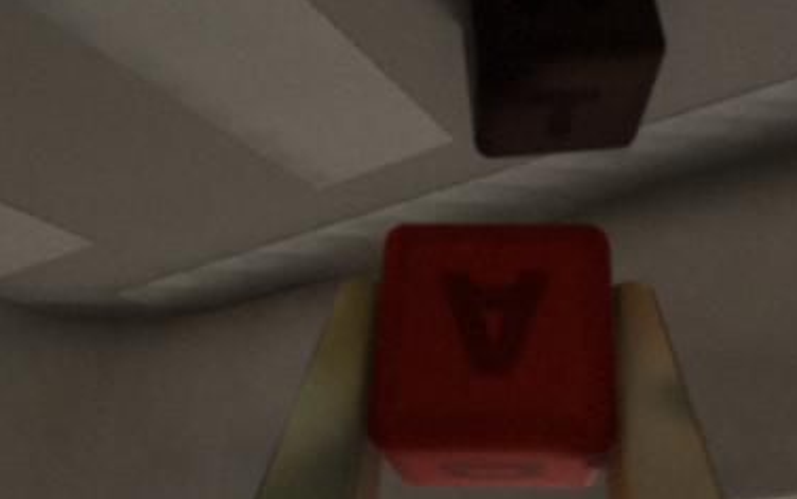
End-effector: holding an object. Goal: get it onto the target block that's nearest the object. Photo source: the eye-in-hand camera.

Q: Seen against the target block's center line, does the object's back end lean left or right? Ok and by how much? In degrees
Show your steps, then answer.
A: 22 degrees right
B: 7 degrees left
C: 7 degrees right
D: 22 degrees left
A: Leading end at (499, 263)
30 mm back along its center line: (495, 442)
If it were straight, that would be at (520, 442)
The difference has a component of 24.5 px left
At about 6.53 px/mm, that's 24.5 / 6.53 = 3.8 mm
Its back end leans asin(3.8 / 30) = 7° that way, so its leading end points right
So: B
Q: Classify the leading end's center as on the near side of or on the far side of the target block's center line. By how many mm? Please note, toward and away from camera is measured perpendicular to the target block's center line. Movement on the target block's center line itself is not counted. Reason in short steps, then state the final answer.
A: Leading end at (499, 263), target block at (565, 113)
Gap along the axis ≈ 31.7 mm
Pushed straight on, it lands at (481, 108)
Its miss has a component of 17.7 px to the near side
Scale that way ≈ 3.02 px/mm
Offset = 17.7 / 3.02 = 5.9 mm
So: near side, 5.9 mm
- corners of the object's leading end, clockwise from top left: (387, 217), (606, 218), (589, 301), (414, 300)
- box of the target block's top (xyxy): [480, 53, 667, 163]
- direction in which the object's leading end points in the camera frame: [0.02, -0.90, 0.44]
